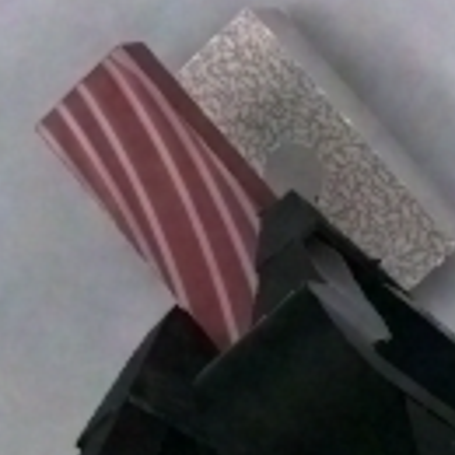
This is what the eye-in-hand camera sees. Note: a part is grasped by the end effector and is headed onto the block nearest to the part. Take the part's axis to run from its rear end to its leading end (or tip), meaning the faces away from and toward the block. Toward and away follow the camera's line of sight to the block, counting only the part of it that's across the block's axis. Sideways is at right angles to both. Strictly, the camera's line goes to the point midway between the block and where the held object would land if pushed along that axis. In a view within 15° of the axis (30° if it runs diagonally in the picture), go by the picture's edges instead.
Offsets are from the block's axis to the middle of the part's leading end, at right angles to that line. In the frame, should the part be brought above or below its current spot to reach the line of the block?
Above
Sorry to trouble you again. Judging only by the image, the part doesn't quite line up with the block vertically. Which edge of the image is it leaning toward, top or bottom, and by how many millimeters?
Bottom, 2.2 mm
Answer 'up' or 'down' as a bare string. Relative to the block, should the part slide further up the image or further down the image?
up
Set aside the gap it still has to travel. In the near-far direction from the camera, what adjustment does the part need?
Move it nearer the camera.
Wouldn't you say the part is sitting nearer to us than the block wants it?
No
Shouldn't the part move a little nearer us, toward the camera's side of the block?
Yes
